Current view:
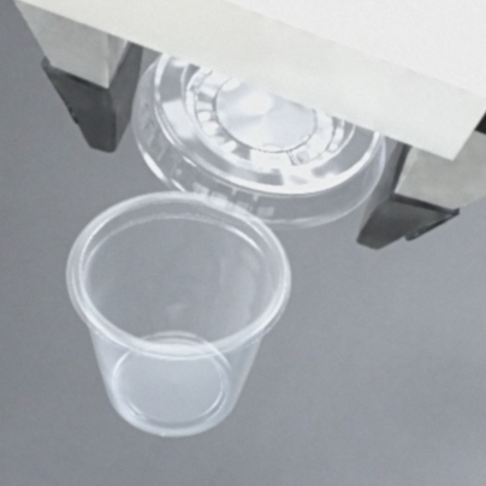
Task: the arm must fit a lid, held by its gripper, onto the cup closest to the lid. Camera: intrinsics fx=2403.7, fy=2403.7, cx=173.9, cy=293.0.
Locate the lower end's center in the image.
[259, 129]

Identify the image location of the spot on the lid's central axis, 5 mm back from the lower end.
[265, 111]

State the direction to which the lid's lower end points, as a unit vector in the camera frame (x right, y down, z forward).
[-0.19, 0.61, 0.77]

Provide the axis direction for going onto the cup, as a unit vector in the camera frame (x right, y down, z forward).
[-0.03, 0.66, 0.75]

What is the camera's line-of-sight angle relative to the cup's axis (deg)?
42

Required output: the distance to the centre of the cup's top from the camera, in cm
46.5 cm

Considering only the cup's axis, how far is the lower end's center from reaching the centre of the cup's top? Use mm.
39 mm

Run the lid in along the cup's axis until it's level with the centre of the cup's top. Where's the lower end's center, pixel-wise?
[247, 271]

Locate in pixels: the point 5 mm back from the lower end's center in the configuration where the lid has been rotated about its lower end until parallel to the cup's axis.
[261, 109]

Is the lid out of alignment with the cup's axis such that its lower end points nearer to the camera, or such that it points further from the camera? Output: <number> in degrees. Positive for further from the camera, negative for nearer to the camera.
2

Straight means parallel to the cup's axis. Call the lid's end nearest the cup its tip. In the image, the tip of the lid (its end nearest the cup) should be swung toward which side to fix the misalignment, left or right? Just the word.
right

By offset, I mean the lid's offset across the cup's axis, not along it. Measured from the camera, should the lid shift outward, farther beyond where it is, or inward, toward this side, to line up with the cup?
Inward

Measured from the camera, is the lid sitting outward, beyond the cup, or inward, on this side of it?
Outward

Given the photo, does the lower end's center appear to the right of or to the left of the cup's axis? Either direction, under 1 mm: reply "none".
Right

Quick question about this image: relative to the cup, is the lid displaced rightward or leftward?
It's displaced rightward.

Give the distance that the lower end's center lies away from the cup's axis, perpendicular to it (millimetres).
13
